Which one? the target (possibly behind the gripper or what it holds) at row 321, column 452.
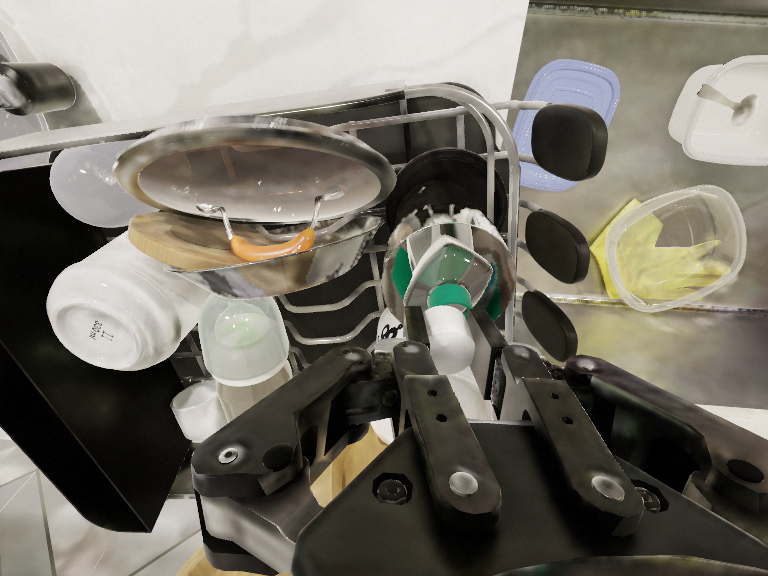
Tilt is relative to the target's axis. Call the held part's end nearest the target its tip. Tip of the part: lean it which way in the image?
Right
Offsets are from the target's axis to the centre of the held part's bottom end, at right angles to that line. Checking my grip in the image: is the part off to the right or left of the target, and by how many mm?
Left, 5 mm
